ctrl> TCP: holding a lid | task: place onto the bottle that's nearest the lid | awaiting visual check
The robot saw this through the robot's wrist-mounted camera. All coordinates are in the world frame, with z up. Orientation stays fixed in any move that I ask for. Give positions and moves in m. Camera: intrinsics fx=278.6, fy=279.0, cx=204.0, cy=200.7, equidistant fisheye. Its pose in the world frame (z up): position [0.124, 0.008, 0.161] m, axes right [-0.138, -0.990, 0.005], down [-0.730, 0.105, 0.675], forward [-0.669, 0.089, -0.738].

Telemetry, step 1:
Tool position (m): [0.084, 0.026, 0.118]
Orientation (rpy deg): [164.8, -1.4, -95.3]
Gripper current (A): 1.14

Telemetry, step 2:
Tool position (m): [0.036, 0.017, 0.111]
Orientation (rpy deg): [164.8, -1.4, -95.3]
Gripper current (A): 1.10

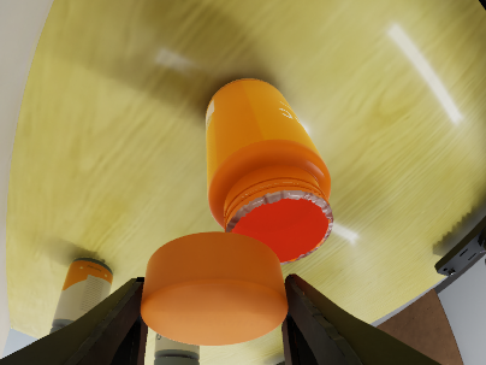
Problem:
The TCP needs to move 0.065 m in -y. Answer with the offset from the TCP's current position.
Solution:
[0.000, -0.065, 0.000]
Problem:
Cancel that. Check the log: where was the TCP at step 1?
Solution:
[0.084, 0.026, 0.118]
